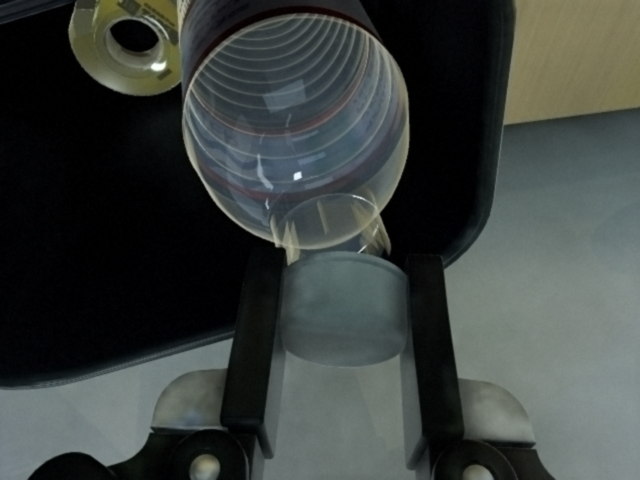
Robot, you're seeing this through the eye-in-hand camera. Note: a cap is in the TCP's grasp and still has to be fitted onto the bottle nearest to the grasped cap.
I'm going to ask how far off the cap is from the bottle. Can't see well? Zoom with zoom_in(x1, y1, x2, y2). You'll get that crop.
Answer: zoom_in(240, 220, 430, 410)
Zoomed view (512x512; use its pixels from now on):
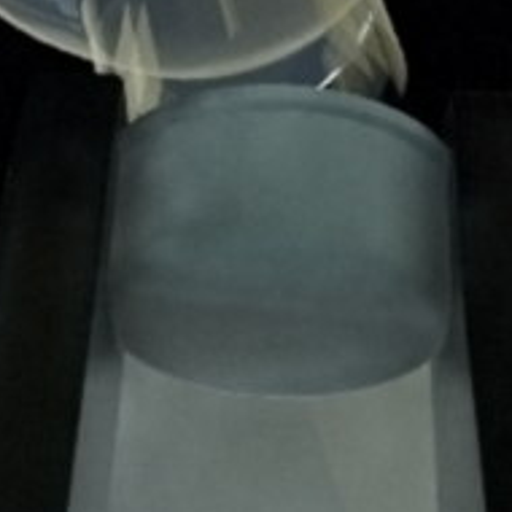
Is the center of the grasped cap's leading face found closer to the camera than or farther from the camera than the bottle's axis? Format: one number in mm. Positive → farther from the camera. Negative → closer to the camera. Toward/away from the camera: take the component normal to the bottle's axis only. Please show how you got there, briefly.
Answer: Leading end at (279,190), bottle at (260,111)
Gap along the axis ≈ 6.6 mm
Pushed straight on, it lands at (260,125)
Its miss has a component of 13.3 px farther from the camera
Scale that way ≈ 6.99 px/mm
Offset = 13.3 / 6.99 = 1.9 mm
Answer: 1.9
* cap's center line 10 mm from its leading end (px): (275,302)
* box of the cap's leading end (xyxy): [98, 82, 463, 277]
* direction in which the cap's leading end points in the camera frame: [0.06, -0.79, 0.61]
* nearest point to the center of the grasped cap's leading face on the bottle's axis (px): (278,177)
